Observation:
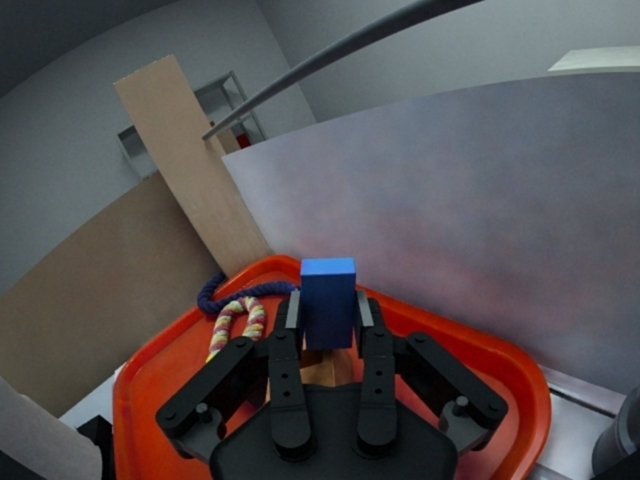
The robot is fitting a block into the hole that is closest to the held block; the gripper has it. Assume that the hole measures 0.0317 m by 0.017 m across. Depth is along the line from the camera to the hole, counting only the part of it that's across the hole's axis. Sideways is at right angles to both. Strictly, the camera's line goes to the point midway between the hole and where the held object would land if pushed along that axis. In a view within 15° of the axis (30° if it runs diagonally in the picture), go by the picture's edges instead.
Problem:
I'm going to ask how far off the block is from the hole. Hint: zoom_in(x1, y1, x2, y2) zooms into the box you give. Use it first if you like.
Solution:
zoom_in(210, 240, 420, 450)
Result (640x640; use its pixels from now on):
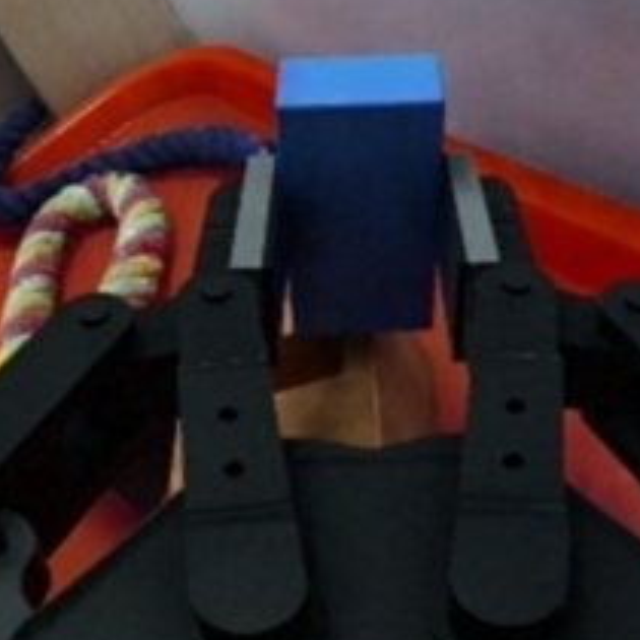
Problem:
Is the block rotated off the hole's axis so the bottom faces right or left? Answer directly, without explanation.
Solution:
Left
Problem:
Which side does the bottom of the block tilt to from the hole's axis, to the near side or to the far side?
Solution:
Far side
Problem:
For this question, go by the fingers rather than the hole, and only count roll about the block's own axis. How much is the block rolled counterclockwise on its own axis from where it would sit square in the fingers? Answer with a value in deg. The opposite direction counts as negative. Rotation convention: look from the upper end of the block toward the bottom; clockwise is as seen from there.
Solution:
0
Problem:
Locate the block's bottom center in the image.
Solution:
(363, 308)
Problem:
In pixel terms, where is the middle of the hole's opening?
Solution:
(278, 363)
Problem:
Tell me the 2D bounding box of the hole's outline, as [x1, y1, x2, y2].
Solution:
[214, 316, 344, 410]
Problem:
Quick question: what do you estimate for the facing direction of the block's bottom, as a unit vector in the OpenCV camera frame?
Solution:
[0.04, 0.87, 0.49]
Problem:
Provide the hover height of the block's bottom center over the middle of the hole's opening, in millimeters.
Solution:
5.9 mm
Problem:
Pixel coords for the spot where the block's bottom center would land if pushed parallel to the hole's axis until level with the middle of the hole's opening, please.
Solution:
(374, 325)
